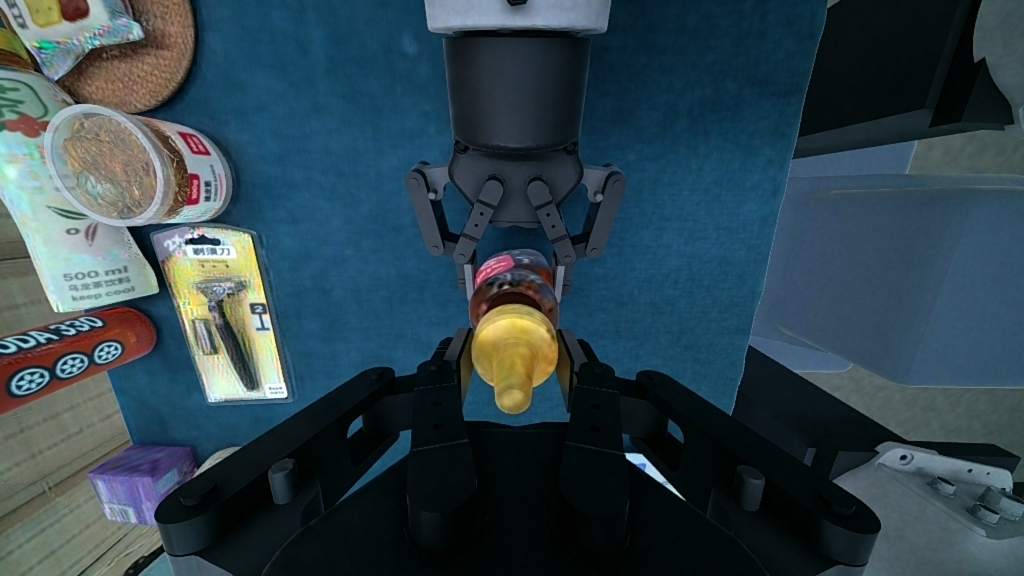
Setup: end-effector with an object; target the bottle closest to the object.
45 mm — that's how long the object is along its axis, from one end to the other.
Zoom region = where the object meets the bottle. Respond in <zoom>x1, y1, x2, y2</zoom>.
<zoom>460, 270, 610, 420</zoom>
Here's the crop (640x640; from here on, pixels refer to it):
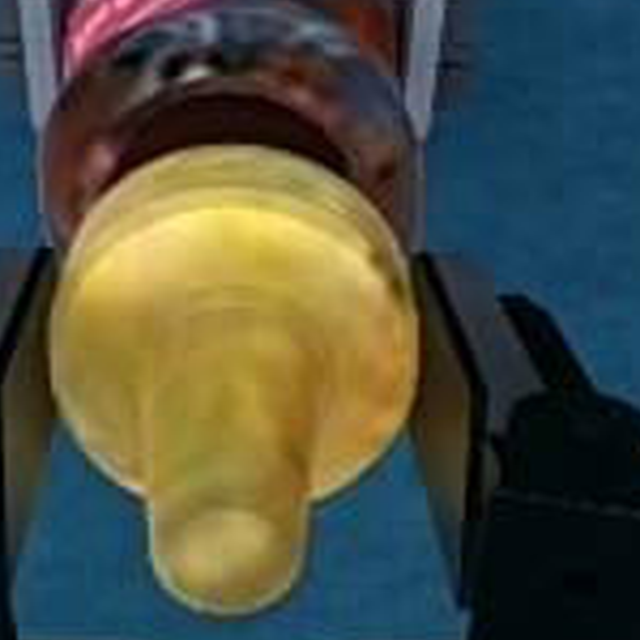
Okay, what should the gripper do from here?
Swing the object's tail end 2.7 degrees to the near side, pivoting on its leading end. Then push it straight on.
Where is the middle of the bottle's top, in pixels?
(229, 241)
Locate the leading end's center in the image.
(233, 303)
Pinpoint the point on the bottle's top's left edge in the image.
(92, 241)
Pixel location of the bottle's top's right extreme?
(367, 242)
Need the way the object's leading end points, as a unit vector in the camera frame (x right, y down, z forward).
[0.02, -0.31, 0.95]
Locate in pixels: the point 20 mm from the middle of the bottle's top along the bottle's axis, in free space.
(229, 305)
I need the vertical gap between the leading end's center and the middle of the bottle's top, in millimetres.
19
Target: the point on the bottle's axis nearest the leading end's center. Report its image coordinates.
(229, 302)
